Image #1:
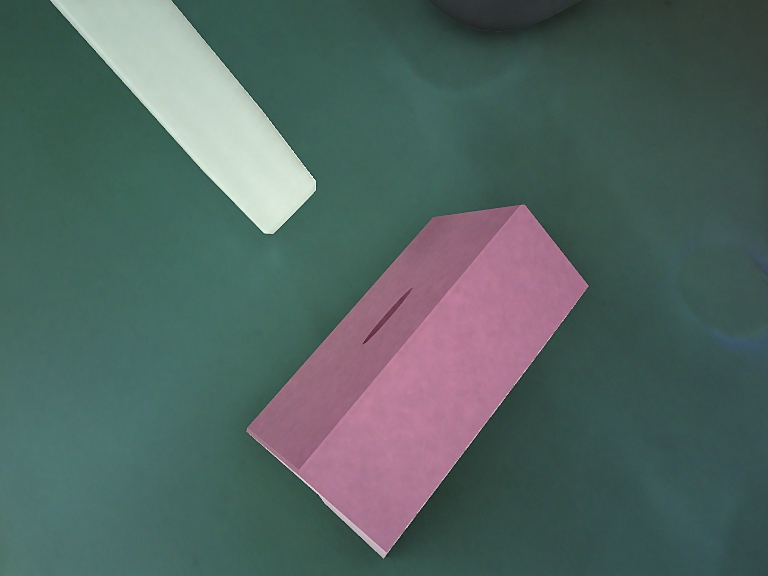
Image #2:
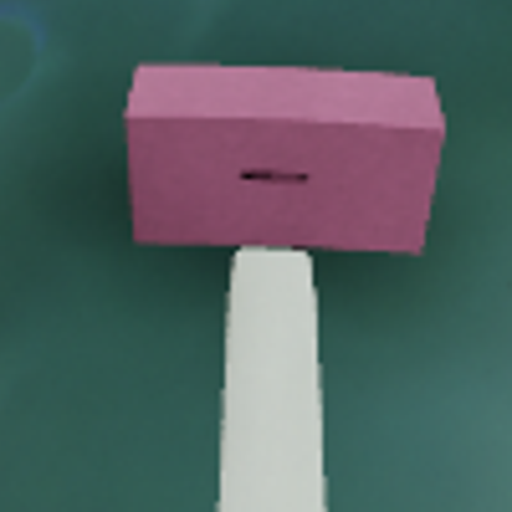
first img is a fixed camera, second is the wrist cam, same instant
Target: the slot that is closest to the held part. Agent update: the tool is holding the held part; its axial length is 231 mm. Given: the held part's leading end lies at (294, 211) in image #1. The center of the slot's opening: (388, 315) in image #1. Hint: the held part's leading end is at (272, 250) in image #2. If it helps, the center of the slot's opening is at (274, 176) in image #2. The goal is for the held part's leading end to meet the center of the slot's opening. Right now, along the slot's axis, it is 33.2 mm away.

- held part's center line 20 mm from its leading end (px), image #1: (233, 140)
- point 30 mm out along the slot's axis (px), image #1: (301, 224)
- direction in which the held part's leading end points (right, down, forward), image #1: [0.57, 0.68, 0.46]
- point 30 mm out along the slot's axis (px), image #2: (273, 247)
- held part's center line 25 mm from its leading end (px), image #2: (272, 309)
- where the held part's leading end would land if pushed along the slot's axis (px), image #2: (273, 171)
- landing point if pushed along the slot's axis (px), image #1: (391, 314)

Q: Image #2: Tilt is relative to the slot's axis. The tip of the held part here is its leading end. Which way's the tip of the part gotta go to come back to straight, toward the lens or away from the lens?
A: Toward

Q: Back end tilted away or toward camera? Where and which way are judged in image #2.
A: toward

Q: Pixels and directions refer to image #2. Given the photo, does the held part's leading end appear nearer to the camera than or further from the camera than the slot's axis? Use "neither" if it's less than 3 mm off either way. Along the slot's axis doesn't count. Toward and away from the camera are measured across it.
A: neither

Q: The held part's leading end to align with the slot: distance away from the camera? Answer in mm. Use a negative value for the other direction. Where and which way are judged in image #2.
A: 1.6
